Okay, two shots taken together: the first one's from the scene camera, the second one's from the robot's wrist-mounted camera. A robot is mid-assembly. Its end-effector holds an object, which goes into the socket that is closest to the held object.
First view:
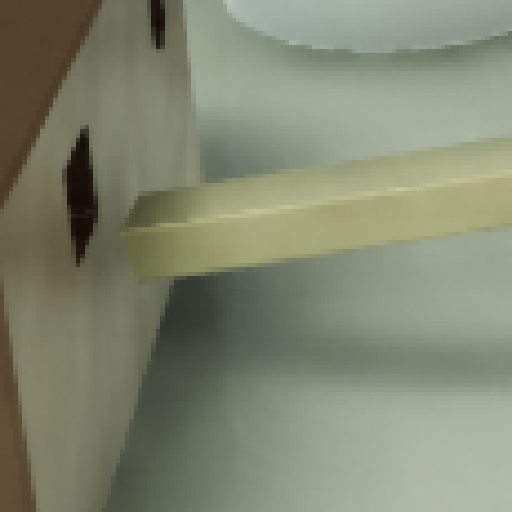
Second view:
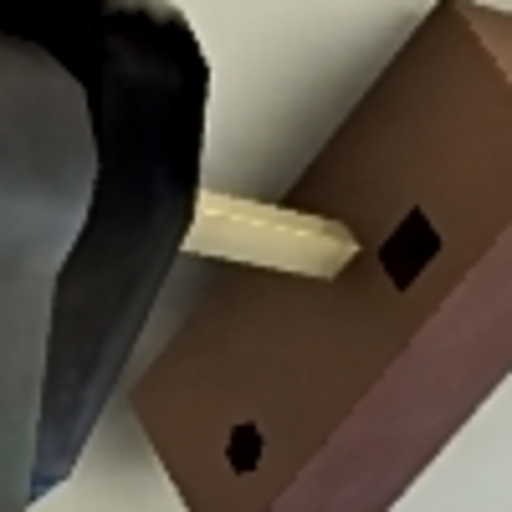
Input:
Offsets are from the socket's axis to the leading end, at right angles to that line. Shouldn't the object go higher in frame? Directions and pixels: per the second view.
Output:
Yes
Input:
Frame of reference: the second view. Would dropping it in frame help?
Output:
No
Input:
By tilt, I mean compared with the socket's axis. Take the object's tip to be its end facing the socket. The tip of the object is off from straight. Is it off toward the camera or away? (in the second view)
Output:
away
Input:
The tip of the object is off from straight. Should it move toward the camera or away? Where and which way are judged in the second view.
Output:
toward
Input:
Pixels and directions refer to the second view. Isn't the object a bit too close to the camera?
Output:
No
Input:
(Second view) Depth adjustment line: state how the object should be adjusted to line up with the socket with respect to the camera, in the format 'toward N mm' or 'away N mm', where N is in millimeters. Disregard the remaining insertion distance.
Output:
toward 10 mm
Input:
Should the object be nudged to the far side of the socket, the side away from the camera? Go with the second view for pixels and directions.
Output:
No
